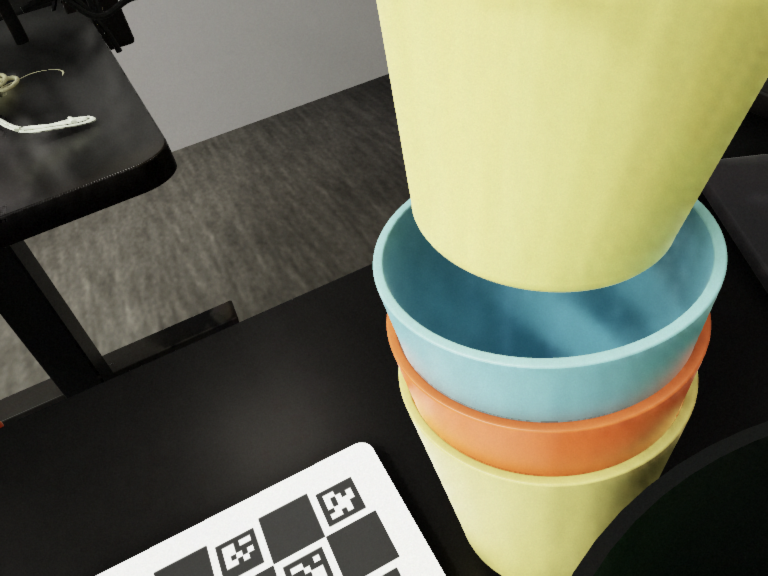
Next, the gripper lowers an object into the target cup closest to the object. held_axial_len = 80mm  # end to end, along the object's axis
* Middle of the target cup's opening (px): (537, 239)
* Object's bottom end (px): (538, 207)
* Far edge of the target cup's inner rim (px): (536, 158)
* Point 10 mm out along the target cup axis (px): (537, 203)
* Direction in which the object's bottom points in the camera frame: [0.04, 0.71, 0.70]
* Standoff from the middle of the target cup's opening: 7 mm
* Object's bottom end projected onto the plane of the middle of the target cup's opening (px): (539, 231)
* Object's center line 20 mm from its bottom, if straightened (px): (538, 127)
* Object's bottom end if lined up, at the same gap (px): (537, 215)
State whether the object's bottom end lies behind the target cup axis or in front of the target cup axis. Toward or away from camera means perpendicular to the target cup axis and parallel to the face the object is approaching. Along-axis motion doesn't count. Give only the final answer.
Behind
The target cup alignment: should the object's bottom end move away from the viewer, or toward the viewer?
Toward
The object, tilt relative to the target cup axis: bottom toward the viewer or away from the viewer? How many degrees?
Away, 2 degrees
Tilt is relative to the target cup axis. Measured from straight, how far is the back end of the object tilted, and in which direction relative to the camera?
2°, toward the camera
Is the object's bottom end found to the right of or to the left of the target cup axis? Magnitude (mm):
0 mm
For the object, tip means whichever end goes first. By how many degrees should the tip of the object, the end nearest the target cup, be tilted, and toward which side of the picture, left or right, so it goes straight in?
8° to the right
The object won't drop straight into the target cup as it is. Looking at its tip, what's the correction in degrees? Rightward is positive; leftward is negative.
+8°
